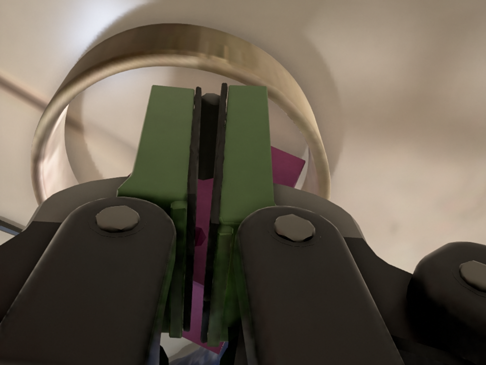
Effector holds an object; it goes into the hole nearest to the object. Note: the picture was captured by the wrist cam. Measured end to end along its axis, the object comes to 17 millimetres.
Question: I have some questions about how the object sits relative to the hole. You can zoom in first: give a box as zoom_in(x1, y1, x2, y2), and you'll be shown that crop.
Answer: zoom_in(70, 30, 300, 260)
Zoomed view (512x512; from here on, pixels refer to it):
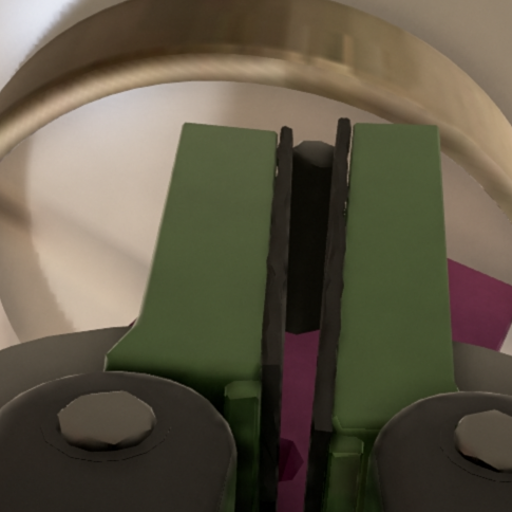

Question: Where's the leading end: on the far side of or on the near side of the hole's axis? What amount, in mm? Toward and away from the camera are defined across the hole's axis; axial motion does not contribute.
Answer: far side, 3.9 mm

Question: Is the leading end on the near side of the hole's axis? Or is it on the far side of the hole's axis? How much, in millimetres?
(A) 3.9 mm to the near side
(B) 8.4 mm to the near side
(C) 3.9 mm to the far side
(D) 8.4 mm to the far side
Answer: C

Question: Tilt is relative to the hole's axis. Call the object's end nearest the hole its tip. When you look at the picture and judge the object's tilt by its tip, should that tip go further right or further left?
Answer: The tip should go further left.

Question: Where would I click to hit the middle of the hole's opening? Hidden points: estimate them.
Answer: [265, 455]

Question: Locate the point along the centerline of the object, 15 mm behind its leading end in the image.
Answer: [317, 169]

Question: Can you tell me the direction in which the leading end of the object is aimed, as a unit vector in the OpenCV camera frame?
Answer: [-0.17, 0.80, 0.58]

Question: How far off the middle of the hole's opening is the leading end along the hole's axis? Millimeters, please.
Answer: 13.6 mm

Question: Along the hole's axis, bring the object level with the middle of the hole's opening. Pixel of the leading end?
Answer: [265, 427]

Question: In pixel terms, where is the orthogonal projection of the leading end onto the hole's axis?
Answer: [296, 344]

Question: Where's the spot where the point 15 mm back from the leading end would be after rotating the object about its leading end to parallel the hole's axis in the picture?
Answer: [336, 173]
